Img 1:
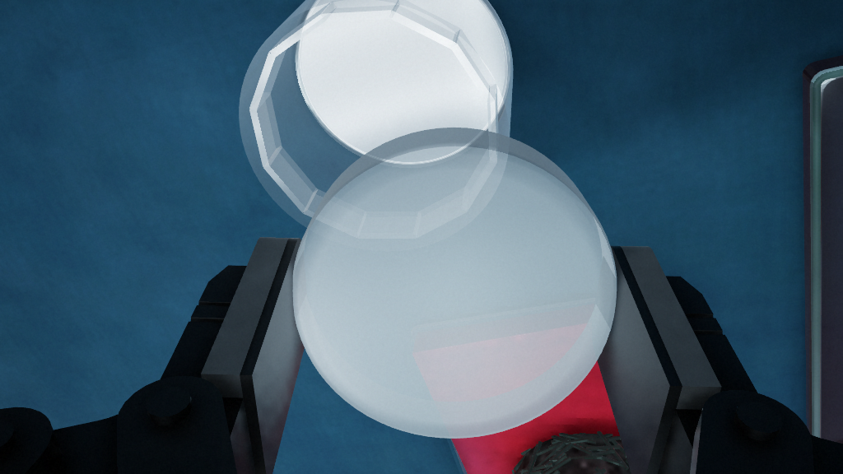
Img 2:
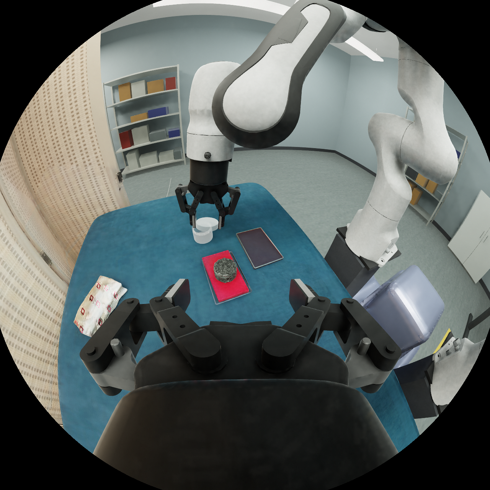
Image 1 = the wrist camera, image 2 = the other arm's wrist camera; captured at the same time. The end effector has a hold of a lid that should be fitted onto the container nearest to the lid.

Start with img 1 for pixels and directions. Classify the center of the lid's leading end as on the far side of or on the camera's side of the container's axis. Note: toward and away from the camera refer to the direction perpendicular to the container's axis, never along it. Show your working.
Img 1: leading end at (452, 274), container at (373, 136)
Img 2: leading end at (207, 226), container at (201, 227)
Let g be the gap along the axis, d the offset away from img 1's camera, and s the offset to the right in img 1
s ≈ 20.8 mm
In img 1 it looks 17.0 mm out along the axis: 0.46 g + 0.87 d - 0.15 s = 17.0
In img 2 it looks -0.2 mm out along the axis: 0.78 g - 0.57 d - 0.26 s = -0.2
Solving: g = 17.0 mm, d = 14.1 mm
So: far side

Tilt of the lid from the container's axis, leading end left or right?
left

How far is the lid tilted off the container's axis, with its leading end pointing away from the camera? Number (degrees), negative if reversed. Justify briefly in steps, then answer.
If it were straight, the lid would be seen about 37° from end-on
It's seen about 24° from end-on
Its back end leans 37 - 24 = 13° towards the camera, so its leading end points away from the camera
So: 13

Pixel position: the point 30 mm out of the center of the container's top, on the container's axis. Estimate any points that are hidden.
(337, 219)

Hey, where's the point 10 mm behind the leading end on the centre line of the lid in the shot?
(453, 299)

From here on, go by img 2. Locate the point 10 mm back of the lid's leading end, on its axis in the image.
(207, 222)

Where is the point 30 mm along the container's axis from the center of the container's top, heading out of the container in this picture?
(200, 217)

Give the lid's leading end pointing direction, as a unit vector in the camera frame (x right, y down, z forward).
[-0.12, 0.84, 0.53]

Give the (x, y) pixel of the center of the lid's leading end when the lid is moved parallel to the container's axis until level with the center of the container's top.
(207, 231)

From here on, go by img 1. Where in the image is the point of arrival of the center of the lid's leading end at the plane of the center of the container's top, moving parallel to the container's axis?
(459, 224)

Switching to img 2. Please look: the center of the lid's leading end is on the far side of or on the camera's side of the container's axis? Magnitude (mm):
camera's side, 21.1 mm

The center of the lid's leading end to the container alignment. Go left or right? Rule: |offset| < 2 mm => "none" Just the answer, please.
left

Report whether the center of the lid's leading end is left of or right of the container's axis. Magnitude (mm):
right, 13.5 mm
